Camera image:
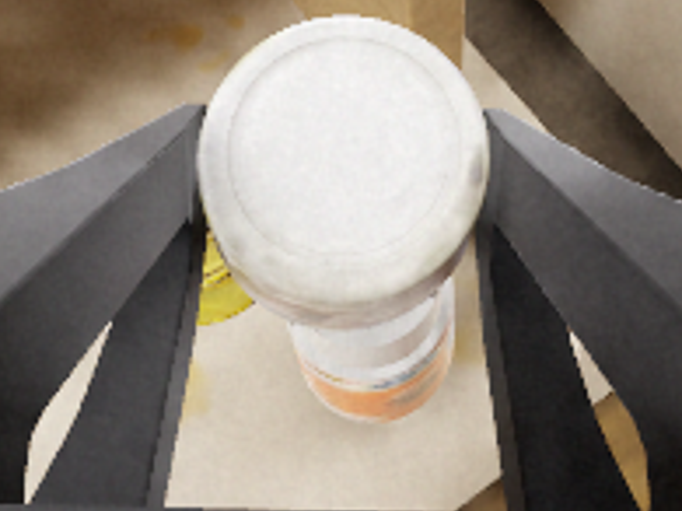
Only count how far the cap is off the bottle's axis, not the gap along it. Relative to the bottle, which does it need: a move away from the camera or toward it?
away

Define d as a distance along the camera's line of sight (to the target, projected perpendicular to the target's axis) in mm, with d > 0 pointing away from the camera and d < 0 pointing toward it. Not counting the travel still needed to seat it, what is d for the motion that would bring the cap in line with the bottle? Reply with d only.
6.7

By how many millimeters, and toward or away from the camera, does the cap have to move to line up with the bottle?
6.7 mm away from the camera.

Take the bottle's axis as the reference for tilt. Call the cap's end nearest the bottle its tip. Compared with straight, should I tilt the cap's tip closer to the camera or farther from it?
Closer to the camera.

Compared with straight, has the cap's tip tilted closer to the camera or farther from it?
Farther from the camera.

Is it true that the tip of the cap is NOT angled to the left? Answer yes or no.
no
